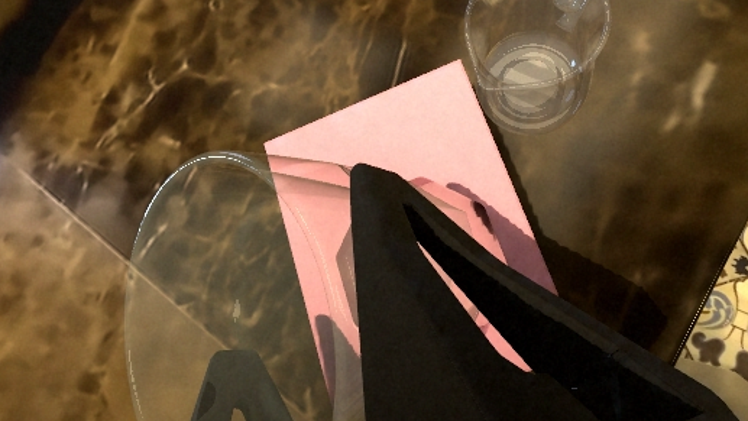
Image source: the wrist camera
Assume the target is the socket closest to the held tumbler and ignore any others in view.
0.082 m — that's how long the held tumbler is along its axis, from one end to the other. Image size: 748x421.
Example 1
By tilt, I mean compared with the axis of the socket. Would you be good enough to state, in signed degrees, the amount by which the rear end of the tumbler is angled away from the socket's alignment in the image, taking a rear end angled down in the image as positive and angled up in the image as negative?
+3.4°
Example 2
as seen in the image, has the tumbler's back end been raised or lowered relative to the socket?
it's been lowered.
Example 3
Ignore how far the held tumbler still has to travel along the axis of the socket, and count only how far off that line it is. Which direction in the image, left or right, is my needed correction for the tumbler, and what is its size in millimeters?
Left, 3.5 mm
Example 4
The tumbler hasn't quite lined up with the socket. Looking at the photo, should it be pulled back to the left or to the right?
It should be pulled back to the left.
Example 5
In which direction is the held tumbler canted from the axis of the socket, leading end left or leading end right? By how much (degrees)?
right, 19.6°
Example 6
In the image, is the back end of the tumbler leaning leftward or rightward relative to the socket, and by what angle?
Leftward, 19.6°
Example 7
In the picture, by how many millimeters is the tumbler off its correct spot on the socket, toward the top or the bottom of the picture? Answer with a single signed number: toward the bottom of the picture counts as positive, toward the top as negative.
-2.1 mm
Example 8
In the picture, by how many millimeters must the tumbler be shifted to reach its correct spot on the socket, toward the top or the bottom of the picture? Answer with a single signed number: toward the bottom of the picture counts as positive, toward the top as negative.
+2.1 mm
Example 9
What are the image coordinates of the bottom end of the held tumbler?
[410, 269]
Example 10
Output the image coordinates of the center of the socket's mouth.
[418, 266]
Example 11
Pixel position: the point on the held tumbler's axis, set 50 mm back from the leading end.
[311, 298]
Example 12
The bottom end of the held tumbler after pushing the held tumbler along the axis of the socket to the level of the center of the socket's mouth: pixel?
[426, 261]
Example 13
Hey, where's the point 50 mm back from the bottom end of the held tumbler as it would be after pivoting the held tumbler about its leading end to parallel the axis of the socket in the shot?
[365, 292]
